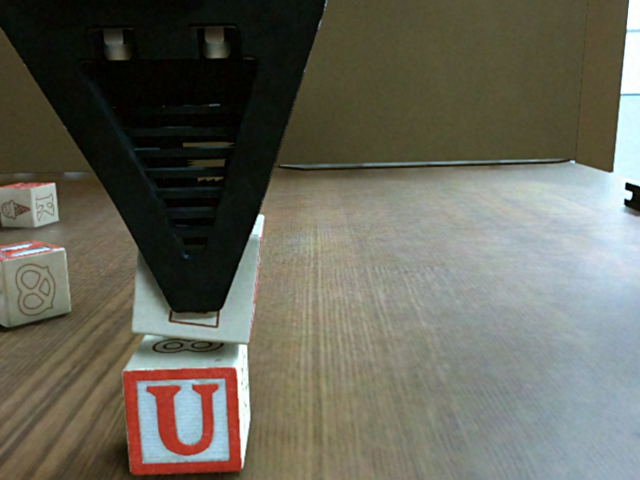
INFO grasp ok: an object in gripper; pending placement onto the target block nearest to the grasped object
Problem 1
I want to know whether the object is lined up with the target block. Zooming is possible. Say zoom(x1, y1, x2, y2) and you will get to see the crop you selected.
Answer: zoom(70, 200, 310, 440)
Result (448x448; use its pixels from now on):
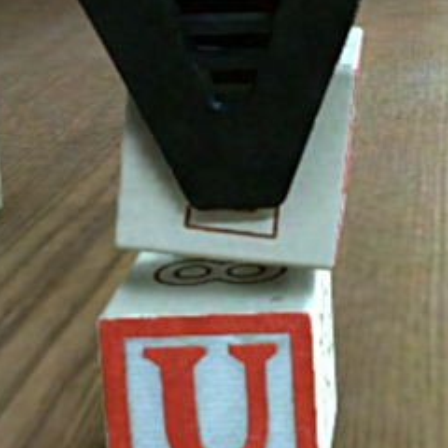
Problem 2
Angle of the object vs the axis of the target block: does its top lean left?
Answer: no
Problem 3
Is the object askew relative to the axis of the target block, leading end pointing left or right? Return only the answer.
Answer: left
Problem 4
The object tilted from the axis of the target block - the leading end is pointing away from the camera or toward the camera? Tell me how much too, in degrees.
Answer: away, 1.7°
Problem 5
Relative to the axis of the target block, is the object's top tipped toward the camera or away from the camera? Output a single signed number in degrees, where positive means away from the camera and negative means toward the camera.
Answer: -1.7
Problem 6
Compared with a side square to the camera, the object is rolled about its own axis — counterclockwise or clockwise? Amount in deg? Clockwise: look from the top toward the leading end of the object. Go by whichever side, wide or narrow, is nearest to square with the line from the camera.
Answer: clockwise, 4.8°
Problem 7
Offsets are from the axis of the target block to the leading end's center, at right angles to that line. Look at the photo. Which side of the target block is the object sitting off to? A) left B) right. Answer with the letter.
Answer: B
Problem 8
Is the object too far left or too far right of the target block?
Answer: right
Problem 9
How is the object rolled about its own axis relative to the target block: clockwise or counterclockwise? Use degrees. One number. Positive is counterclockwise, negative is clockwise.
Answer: 1.0
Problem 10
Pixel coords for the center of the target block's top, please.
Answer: (220, 275)
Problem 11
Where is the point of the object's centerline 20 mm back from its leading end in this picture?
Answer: (249, 97)
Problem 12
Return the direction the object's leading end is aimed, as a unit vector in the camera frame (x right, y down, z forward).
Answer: [-0.13, 0.97, 0.21]
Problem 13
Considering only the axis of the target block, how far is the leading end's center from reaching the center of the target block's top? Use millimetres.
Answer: 7.2 mm
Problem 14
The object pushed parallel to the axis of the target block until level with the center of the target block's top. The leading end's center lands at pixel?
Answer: (239, 275)
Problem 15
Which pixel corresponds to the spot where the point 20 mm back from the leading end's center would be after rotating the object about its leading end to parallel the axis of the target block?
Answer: (228, 96)
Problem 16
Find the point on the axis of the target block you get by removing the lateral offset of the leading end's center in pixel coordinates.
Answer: (217, 229)
